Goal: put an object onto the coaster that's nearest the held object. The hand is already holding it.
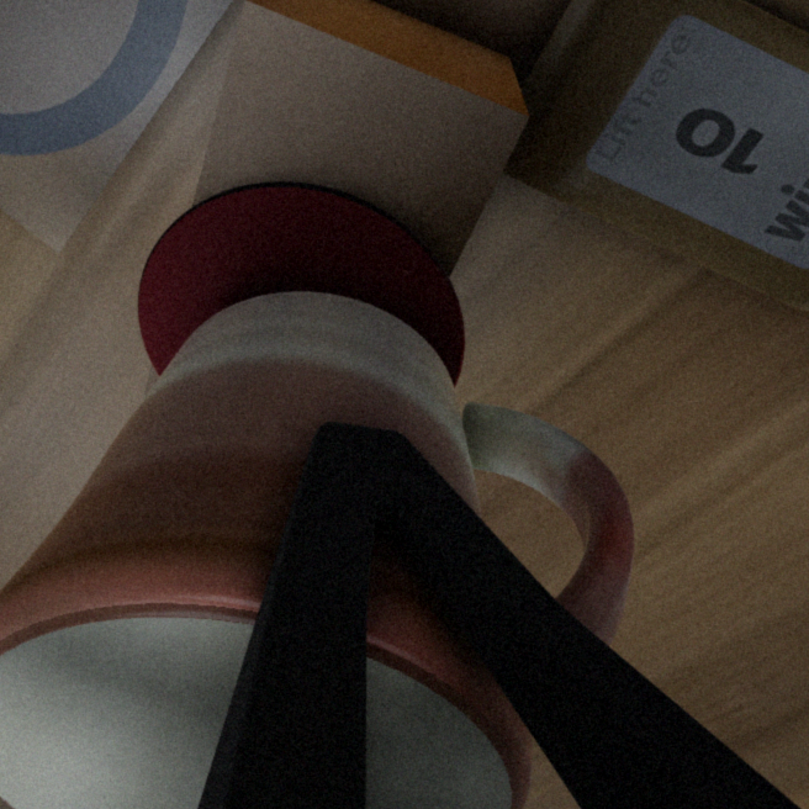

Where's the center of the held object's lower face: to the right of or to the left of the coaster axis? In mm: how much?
Right, 10.1 mm
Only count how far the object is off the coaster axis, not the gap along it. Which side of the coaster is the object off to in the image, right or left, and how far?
Right, 10.1 mm
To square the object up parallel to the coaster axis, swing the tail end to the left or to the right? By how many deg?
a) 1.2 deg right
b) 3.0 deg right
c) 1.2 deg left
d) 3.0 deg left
d
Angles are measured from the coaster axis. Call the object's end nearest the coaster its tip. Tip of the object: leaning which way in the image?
Left
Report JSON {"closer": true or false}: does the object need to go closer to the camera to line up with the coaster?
{"closer": true}
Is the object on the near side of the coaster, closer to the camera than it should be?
No
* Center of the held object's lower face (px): (313, 409)
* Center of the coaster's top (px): (296, 340)
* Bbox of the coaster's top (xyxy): [137, 184, 465, 464]
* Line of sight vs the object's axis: 42.5 deg
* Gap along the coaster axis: 13.5 mm
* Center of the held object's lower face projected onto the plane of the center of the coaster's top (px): (322, 377)
